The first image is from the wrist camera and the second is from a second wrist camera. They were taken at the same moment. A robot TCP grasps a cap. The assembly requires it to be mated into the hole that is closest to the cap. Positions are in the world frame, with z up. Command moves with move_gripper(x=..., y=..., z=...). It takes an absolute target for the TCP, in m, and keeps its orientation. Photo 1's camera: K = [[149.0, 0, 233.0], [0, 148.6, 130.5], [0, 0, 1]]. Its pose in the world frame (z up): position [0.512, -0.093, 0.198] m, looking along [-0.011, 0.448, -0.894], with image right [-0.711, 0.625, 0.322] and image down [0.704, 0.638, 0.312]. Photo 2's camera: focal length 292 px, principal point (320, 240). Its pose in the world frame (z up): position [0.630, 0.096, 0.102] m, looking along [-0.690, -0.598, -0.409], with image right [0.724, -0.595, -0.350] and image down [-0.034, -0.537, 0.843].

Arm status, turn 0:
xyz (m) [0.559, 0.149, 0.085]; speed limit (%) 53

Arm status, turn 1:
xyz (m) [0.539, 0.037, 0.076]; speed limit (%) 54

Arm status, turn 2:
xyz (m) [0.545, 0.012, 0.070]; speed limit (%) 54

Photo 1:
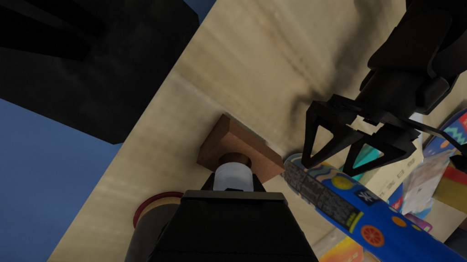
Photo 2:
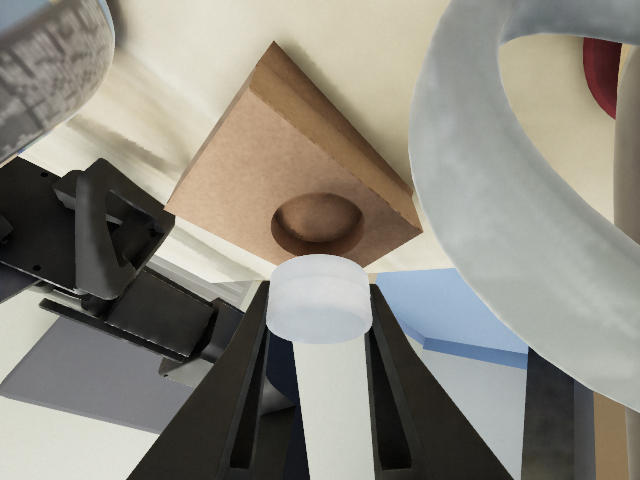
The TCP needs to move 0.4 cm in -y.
move_gripper(x=0.545, y=0.008, z=0.070)

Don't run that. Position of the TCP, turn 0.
[0.559, 0.149, 0.085]
